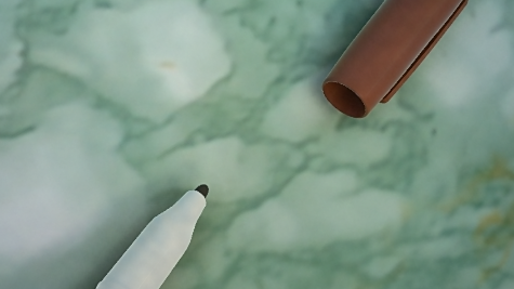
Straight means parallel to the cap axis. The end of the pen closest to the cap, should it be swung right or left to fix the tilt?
It should be swung right.

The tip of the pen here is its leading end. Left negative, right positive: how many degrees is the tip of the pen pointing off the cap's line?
-2°

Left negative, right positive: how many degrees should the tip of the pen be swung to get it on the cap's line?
2°

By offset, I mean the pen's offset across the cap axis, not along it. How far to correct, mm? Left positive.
-10 mm

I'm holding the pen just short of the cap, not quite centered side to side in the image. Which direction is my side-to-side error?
Leftward.

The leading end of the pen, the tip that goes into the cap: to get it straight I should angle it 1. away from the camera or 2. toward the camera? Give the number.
2
